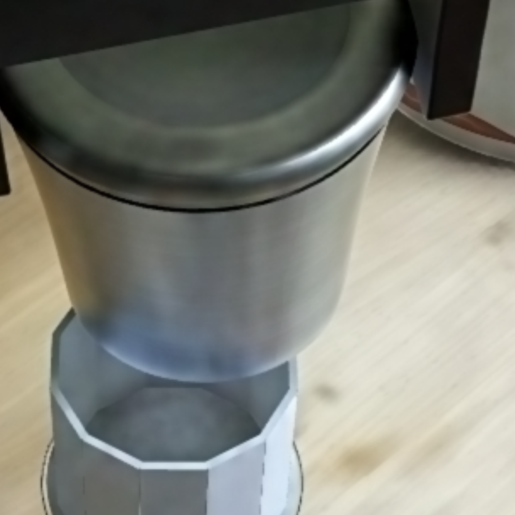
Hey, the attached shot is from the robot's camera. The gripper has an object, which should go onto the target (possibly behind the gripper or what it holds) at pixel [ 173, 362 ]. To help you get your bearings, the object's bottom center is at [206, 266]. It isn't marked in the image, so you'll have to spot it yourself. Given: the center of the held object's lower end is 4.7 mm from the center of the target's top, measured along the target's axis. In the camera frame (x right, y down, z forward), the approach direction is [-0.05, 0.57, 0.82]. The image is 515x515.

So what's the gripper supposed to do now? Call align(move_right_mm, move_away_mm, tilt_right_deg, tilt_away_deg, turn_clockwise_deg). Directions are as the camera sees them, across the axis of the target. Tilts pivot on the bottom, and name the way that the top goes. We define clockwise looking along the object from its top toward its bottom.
align(-5.1, -16.3, 2, -2, 0)
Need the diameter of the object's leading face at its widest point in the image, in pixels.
281 px
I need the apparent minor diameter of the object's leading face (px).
224 px
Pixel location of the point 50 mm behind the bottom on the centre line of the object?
[200, 69]
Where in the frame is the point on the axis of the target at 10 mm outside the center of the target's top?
[174, 329]
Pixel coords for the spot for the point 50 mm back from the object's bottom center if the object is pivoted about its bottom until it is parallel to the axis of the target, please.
[212, 79]
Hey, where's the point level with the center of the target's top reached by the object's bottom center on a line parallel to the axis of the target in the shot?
[205, 282]
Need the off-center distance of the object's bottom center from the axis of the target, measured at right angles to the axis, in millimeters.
17.1 mm
